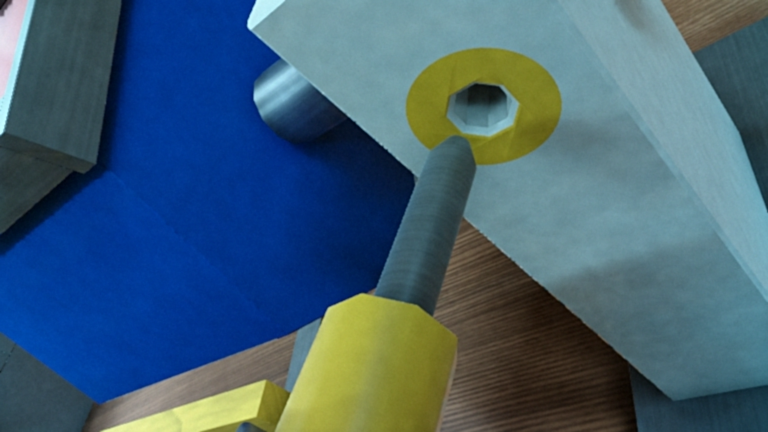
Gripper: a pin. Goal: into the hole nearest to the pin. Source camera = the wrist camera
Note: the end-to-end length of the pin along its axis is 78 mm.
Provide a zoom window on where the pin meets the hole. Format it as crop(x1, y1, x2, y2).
crop(310, 50, 570, 310)
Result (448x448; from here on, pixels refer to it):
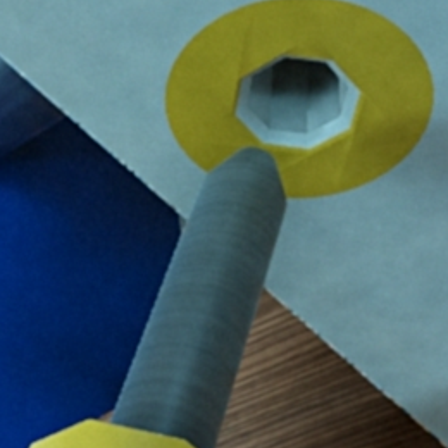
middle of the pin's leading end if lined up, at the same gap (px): (295, 170)

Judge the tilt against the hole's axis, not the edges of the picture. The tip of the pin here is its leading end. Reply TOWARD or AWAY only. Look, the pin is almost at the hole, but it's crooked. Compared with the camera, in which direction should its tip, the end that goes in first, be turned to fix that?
TOWARD

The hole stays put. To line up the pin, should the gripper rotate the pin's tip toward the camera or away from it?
Rotate the tip 3° toward the camera.
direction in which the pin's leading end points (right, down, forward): [0.30, -0.72, 0.63]
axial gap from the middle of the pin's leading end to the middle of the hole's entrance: 8.7 mm
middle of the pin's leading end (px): (255, 162)

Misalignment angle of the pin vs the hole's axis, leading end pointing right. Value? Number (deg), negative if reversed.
11

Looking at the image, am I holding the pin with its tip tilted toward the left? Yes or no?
No
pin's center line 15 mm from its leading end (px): (216, 278)
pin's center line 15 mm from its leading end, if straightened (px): (249, 288)
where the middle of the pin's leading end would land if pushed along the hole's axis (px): (258, 99)
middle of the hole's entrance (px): (296, 107)

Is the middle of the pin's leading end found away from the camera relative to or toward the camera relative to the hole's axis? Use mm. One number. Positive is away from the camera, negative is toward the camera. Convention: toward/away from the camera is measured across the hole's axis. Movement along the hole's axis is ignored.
-0.9

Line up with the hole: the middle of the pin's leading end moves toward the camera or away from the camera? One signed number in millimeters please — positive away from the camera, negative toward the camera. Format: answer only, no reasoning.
0.9
